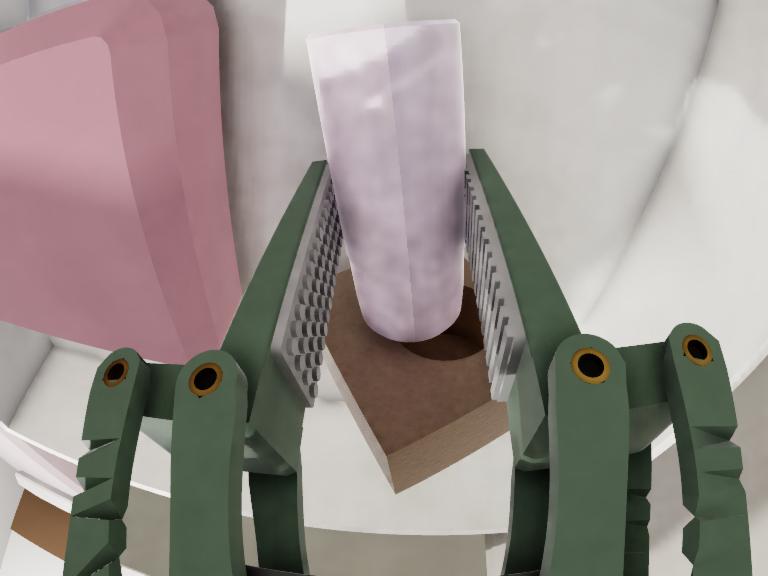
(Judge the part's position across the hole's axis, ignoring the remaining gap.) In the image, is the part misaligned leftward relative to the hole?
Yes

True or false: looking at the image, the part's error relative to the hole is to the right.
False

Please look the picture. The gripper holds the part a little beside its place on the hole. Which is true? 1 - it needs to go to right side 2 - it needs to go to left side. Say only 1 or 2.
1

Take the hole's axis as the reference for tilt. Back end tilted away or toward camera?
away

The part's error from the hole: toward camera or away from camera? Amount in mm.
Away from camera, 3.0 mm.
